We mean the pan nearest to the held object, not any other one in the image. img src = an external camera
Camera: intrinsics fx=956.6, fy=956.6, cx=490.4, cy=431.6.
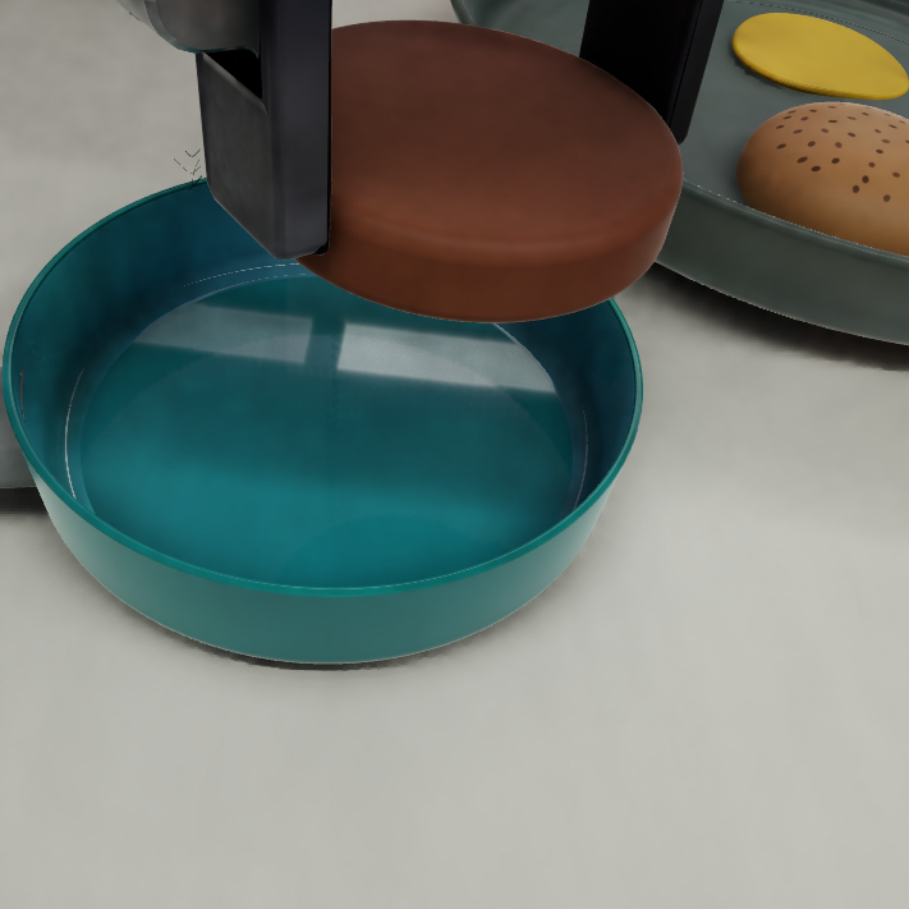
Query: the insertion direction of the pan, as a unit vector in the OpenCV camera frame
[-0.14, 0.68, 0.72]
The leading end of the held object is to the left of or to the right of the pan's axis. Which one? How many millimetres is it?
right, 17.5 mm
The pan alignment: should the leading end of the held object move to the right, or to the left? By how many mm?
left, 17.5 mm
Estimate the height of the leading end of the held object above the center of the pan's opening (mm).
35.2 mm
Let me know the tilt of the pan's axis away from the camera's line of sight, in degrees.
49°
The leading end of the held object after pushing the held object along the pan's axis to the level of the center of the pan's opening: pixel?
(435, 360)
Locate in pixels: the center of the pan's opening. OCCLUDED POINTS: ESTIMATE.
(340, 334)
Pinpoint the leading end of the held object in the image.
(458, 193)
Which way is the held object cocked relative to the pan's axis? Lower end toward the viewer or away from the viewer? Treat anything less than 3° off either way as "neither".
neither
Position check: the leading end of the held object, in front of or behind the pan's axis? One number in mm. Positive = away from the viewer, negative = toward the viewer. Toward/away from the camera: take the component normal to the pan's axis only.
-4.4
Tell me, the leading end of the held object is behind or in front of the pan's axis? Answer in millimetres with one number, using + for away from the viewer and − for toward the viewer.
-4.4
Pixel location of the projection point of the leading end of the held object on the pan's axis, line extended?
(347, 165)
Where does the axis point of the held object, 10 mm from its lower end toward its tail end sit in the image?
(466, 135)
